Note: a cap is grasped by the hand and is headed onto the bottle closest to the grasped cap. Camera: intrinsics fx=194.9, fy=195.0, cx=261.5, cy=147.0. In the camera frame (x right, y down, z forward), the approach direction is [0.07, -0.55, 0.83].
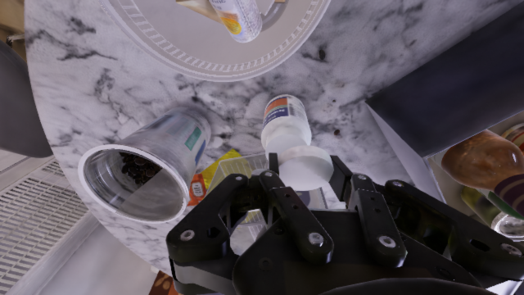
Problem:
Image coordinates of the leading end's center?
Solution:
(302, 164)

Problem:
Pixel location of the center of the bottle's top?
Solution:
(286, 153)

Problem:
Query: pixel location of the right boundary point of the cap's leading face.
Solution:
(331, 162)

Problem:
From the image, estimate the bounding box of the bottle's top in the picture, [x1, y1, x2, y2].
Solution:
[265, 134, 308, 169]

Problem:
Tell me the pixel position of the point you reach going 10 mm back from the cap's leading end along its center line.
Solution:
(303, 174)

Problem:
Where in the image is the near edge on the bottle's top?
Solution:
(284, 134)

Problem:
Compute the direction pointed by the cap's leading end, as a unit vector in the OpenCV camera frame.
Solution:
[0.05, -0.71, 0.70]

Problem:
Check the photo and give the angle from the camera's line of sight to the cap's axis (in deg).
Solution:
50.5°

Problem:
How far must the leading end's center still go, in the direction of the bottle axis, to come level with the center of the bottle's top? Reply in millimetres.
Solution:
21 mm

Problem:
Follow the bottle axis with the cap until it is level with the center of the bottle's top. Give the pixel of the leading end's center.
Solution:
(300, 151)

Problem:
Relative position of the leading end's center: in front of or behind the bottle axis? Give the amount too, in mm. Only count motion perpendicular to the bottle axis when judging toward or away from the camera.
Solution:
In front, 1 mm

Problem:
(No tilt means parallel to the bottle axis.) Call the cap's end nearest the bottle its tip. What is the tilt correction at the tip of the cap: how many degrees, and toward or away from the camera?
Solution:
11.6° away from the camera

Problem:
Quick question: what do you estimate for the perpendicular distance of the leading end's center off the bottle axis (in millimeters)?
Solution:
13 mm
